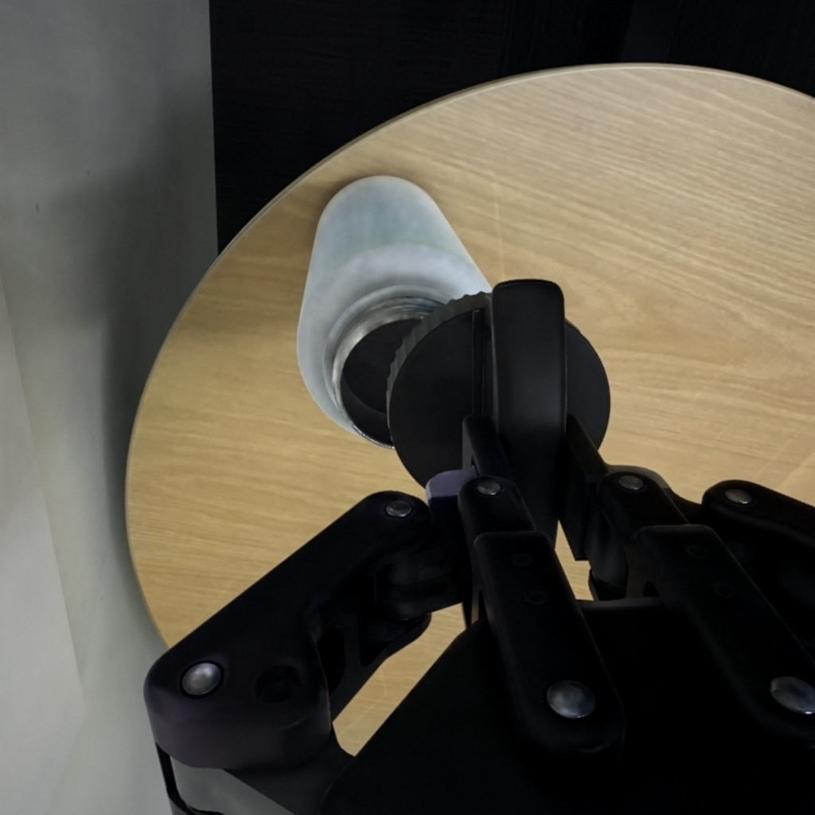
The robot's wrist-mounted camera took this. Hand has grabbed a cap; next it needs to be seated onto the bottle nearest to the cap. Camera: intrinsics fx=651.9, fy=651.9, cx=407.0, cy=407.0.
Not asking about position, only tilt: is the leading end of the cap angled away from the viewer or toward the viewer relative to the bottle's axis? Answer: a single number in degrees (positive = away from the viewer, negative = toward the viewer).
7.1
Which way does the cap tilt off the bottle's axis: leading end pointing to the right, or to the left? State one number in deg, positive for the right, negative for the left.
0.6
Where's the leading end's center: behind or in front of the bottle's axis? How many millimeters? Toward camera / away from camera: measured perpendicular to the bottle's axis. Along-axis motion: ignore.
In front, 3 mm
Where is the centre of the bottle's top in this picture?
[410, 387]
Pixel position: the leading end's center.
[489, 392]
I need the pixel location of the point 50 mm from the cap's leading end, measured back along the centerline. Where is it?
[518, 455]
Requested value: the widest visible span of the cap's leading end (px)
208 px
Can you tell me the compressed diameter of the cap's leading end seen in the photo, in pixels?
191 px
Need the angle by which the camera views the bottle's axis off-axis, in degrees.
25.9 degrees
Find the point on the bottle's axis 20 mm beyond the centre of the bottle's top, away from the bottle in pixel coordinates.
[415, 411]
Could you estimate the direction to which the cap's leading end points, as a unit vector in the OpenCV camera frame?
[-0.03, -0.35, 0.94]
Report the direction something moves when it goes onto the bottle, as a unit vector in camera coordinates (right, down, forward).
[-0.08, -0.46, 0.89]
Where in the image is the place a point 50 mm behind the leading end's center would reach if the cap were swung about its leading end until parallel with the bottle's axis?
[525, 474]
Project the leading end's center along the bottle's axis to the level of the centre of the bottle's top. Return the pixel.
[475, 359]
